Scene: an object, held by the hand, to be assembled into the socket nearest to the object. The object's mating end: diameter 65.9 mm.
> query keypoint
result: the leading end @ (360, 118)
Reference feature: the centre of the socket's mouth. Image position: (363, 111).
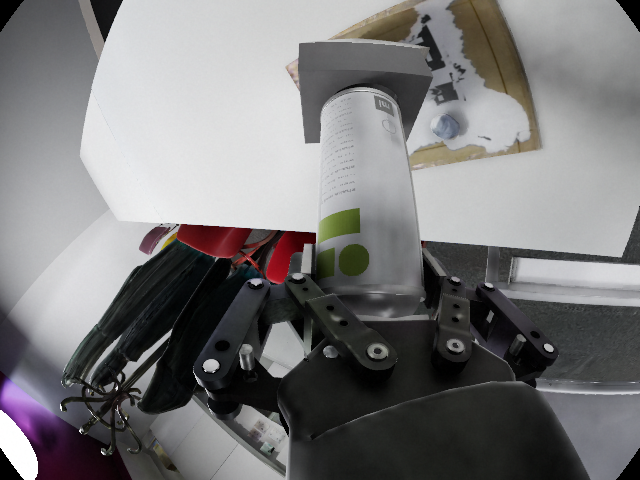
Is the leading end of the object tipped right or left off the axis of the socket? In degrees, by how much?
2.9° right

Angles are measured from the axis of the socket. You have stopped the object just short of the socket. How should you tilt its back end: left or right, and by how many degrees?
Right, 2.9°

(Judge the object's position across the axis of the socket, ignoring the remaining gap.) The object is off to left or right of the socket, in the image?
Left

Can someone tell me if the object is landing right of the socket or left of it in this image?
It's landing left of it.

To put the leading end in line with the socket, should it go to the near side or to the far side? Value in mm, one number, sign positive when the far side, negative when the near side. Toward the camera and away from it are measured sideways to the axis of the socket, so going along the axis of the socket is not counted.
8.1

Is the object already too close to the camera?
Yes
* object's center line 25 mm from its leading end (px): (362, 140)
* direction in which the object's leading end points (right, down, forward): [0.04, -0.94, 0.35]
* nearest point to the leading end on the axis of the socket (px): (365, 124)
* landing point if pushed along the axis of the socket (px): (358, 105)
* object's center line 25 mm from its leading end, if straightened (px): (364, 141)
